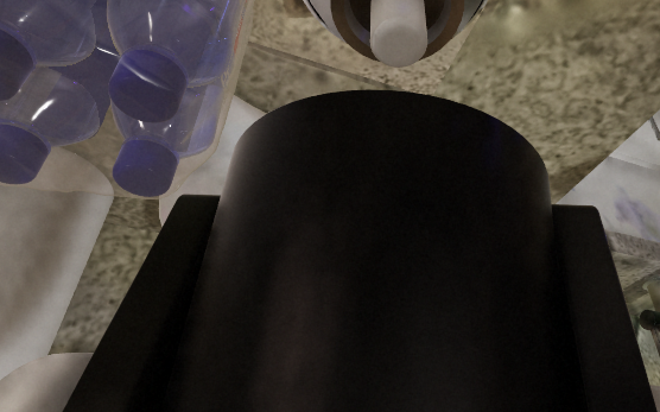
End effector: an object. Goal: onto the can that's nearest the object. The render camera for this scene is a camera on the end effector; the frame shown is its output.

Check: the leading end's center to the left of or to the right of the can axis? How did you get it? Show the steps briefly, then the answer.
Leading end at [389, 195], can at [398, 46]
Gap along the axis ≈ 36.1 mm
Pushed straight on, it lands at [388, 60]
Its miss has a component of 10.9 px to the left
Scale that way ≈ 4.77 px/mm
Offset = 10.9 / 4.77 = 2.3 mm
Answer: left
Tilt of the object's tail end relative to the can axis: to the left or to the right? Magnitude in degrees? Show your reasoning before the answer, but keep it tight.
Leading end at [389, 195]
30 mm back along its center line: [374, 382]
If it were straight, that would be at [391, 376]
The difference has a component of 18.8 px to the left
At about 7.42 px/mm, that's 18.8 / 7.42 = 2.5 mm
Its tail end leans asin(2.5 / 30) = 5° that way, so its leading end points to the right
Answer: left, 5°
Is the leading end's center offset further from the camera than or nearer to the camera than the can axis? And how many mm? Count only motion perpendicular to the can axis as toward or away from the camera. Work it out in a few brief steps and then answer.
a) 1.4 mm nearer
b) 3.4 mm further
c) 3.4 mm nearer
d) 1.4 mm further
Leading end at [389, 195], can at [398, 46]
Gap along the axis ≈ 36.1 mm
Pushed straight on, it lands at [388, 60]
Its miss has a component of 13.8 px further from the camera
Scale that way ≈ 4.04 px/mm
Offset = 13.8 / 4.04 = 3.4 mm
Answer: b
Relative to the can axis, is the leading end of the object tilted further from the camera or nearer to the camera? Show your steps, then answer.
If it were straight, the object would be seen about 52° from end-on
It's seen about 60° from end-on
Its tail end leans 60 - 52 = 8° further from the camera, so its leading end points nearer to the camera
Answer: nearer
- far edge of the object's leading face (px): [393, 256]
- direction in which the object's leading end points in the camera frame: [0.06, -0.87, 0.48]
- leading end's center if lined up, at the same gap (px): [403, 182]
